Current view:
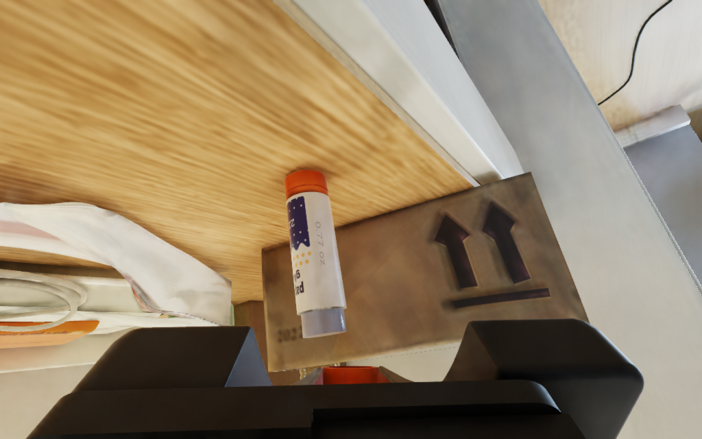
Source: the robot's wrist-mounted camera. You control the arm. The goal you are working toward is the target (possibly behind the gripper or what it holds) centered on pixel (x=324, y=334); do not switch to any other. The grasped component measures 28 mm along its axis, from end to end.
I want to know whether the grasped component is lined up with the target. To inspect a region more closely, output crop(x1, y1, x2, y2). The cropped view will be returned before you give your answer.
crop(260, 280, 400, 420)
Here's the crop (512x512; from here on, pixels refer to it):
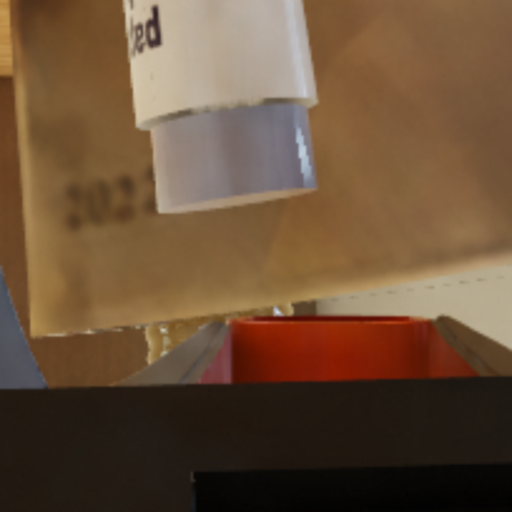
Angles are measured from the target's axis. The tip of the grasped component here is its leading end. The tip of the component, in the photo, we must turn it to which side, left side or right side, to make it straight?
left
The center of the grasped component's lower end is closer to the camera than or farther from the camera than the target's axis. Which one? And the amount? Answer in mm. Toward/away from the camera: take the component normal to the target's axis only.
Hard to tell from this view: somewhere between 20.0 mm closer and 2.0 mm farther. I'd look again from closer, or from another side.
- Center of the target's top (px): (238, 201)
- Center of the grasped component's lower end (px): (330, 318)
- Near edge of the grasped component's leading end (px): (334, 323)
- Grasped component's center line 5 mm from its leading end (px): (329, 361)
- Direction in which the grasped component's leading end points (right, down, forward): [0.00, -0.92, 0.38]
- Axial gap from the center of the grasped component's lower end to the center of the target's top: 16.2 mm
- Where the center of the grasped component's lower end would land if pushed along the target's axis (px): (312, 188)
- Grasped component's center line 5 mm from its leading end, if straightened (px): (335, 361)
